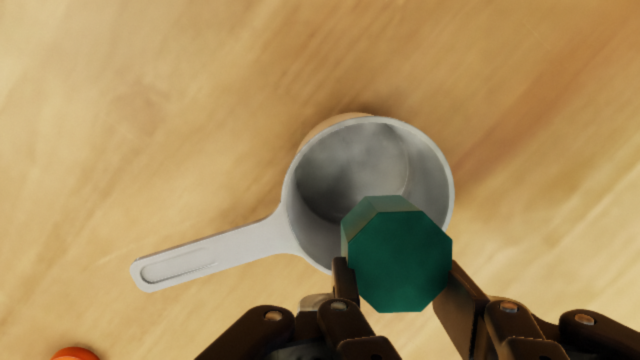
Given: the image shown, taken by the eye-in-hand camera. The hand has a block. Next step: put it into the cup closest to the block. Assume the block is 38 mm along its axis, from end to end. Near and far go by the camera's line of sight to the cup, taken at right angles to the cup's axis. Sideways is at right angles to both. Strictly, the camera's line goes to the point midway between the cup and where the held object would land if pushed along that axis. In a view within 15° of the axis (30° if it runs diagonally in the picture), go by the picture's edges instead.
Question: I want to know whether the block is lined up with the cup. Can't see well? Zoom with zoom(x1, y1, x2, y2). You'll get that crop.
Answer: zoom(220, 20, 530, 330)
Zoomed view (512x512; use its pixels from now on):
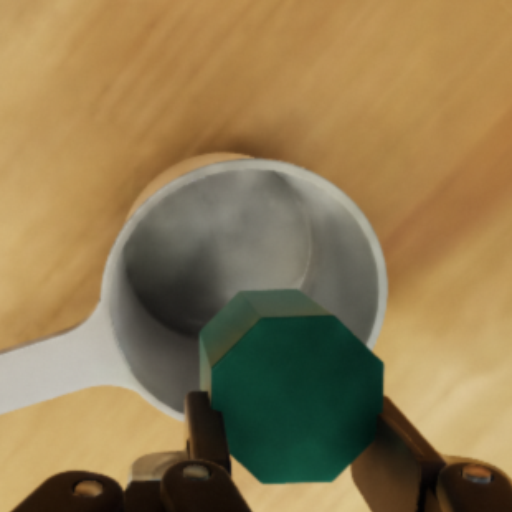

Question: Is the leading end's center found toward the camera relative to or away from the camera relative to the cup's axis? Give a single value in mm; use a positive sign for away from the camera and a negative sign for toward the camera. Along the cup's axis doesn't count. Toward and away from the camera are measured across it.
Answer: 7.9

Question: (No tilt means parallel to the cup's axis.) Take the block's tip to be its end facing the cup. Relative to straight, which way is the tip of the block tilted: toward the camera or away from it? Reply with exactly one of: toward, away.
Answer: away

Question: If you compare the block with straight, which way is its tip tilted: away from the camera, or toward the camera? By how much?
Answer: Away from the camera, 10 degrees

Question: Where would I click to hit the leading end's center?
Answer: (268, 357)

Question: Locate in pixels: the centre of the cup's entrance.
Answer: (245, 304)

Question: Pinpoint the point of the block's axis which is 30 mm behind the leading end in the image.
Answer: (290, 390)

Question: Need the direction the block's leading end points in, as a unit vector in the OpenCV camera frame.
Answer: [-0.02, -0.11, 0.99]

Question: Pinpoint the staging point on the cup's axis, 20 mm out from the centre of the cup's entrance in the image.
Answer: (258, 329)

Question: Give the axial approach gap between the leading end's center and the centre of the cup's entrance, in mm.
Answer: 22.2 mm

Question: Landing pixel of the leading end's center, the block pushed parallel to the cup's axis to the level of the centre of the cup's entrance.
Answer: (253, 327)

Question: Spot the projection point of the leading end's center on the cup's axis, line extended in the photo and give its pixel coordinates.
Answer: (259, 332)

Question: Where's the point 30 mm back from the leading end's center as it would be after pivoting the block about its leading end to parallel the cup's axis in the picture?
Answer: (295, 411)

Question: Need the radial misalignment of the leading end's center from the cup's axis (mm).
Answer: 7.9 mm
